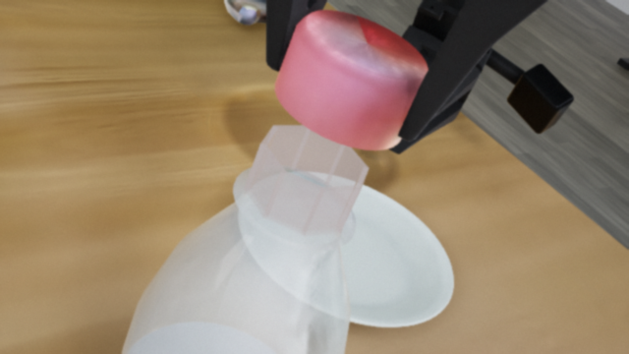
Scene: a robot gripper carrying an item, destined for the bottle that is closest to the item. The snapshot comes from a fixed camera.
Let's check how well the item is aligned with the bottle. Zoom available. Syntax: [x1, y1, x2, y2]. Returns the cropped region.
[200, 40, 450, 290]
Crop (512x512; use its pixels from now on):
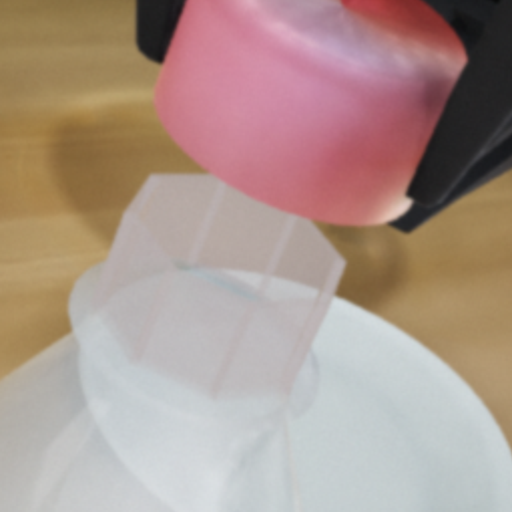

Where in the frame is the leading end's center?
(286, 138)

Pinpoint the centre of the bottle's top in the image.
(236, 237)

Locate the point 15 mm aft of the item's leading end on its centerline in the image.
(337, 23)

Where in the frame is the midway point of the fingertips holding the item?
(298, 115)

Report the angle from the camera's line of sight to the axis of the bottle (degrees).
60°

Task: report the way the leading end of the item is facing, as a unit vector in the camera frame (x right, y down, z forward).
[-0.35, 0.78, 0.52]

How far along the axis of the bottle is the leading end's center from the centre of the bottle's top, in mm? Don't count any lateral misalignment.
11.7 mm

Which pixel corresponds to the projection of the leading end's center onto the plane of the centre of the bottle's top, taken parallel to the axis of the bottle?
(250, 221)

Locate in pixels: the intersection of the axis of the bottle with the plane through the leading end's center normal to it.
(272, 152)

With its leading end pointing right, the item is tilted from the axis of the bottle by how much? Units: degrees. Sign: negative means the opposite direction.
-1

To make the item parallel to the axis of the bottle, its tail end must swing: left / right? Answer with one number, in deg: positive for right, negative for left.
-1

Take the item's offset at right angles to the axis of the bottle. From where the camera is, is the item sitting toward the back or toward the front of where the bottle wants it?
back

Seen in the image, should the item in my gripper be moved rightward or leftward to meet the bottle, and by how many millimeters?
Leftward, 0.8 mm

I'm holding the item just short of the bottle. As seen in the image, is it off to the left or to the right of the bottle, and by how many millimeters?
To the right, 0.8 mm
